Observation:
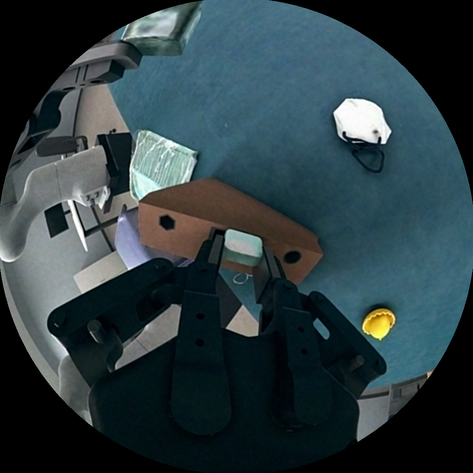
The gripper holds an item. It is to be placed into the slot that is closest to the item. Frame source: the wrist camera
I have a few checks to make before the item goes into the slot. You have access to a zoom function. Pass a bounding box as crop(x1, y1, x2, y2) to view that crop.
crop(180, 160, 300, 280)
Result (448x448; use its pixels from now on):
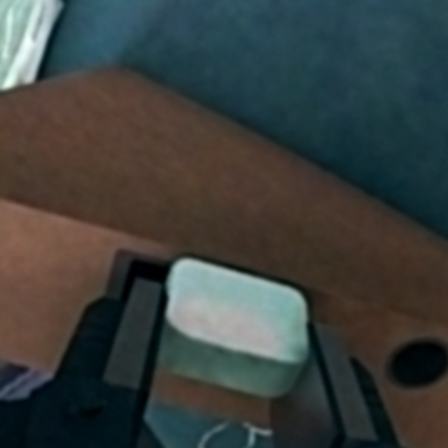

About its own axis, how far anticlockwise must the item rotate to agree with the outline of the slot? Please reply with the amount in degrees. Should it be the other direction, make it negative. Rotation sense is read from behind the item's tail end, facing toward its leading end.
-1

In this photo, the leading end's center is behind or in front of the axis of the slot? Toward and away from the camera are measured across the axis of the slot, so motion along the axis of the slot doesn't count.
in front

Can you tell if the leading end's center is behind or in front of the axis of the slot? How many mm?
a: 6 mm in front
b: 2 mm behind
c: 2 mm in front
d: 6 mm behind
a

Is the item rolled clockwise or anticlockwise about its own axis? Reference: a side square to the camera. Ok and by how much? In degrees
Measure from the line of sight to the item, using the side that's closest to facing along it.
clockwise, 14 degrees

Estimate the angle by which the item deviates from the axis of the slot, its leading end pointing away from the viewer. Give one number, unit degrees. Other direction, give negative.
+1

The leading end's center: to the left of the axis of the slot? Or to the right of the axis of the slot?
right

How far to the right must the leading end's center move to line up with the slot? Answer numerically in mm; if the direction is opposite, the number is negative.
-7

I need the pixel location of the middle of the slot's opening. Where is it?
x=196, y=303

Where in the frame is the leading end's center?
x=234, y=292

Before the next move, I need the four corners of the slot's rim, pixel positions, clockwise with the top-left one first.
x=132, y=257, x=277, y=298, x=254, y=345, x=117, y=308

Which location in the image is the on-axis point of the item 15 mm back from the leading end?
x=230, y=341

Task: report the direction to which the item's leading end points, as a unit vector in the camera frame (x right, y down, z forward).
[0.07, -0.57, 0.82]

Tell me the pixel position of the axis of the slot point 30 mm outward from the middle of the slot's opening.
x=184, y=410

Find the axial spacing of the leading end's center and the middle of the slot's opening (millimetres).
4 mm

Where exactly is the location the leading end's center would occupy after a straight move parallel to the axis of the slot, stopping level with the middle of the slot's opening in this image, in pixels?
x=234, y=281

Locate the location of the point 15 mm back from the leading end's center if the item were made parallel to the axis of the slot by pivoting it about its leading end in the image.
x=232, y=342
